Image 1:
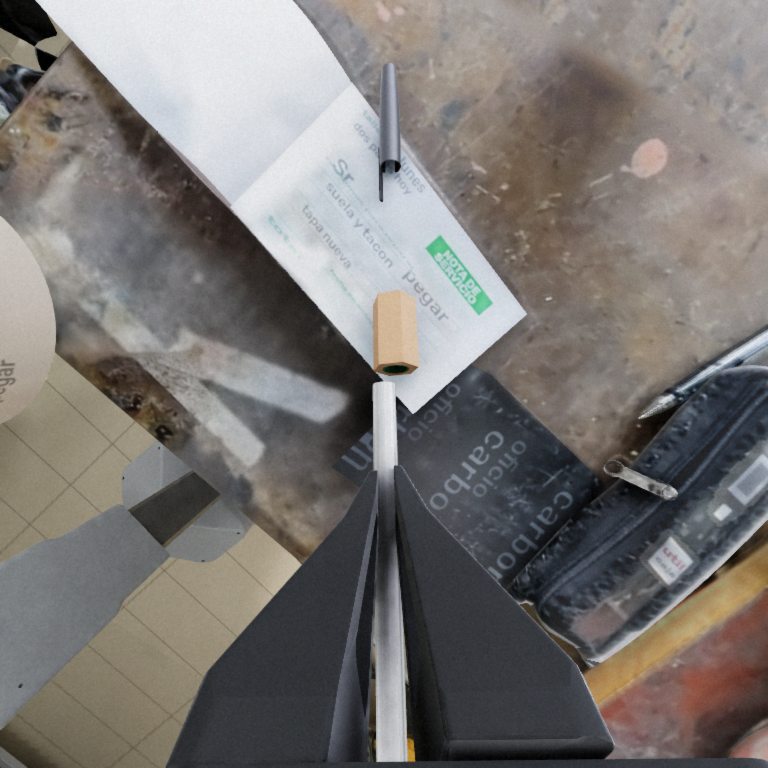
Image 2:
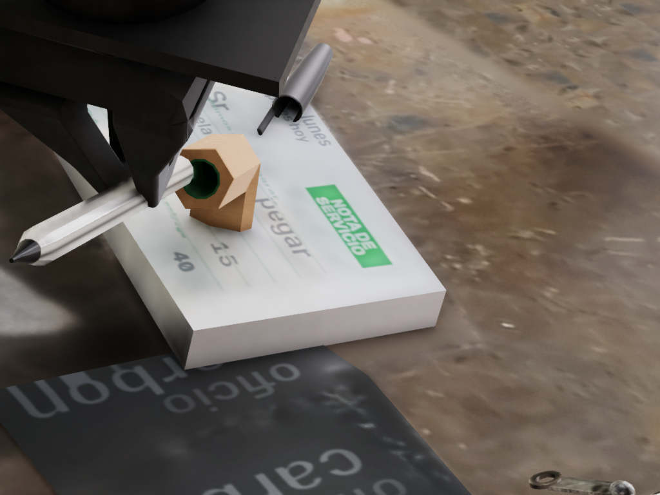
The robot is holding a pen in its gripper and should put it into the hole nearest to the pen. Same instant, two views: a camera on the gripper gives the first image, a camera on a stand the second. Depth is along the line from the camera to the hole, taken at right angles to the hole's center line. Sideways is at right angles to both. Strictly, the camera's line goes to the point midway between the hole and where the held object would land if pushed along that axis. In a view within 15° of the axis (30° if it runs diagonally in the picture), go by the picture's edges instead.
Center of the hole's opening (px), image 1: (395, 369)
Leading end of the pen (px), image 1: (383, 384)
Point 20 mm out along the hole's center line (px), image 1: (397, 411)
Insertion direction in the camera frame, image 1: [-0.02, -0.96, 0.26]
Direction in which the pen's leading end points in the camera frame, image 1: [-0.02, -0.96, 0.27]
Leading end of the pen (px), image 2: (177, 171)
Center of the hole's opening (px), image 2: (200, 179)
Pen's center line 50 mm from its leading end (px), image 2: (131, 196)
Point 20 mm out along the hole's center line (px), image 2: (183, 188)
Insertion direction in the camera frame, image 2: [0.20, -0.18, 0.96]
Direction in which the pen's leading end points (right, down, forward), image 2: [0.20, -0.17, 0.96]
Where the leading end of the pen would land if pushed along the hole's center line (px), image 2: (184, 167)
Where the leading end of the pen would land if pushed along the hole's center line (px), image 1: (383, 368)
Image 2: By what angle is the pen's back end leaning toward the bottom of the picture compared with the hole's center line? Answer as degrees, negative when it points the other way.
0
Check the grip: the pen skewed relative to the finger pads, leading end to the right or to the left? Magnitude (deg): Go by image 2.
0°
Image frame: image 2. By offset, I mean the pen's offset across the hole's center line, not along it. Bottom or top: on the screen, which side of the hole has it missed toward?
top
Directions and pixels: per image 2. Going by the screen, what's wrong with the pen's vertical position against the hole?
It's high
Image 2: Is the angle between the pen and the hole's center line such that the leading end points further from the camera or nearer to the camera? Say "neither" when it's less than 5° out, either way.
neither
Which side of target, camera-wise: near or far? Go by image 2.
Far.
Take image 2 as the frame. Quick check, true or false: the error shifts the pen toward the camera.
False
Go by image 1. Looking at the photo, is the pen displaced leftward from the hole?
Yes
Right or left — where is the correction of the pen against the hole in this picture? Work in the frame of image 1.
Right
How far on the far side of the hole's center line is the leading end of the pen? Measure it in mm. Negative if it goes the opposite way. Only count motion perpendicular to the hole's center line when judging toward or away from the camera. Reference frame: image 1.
-2
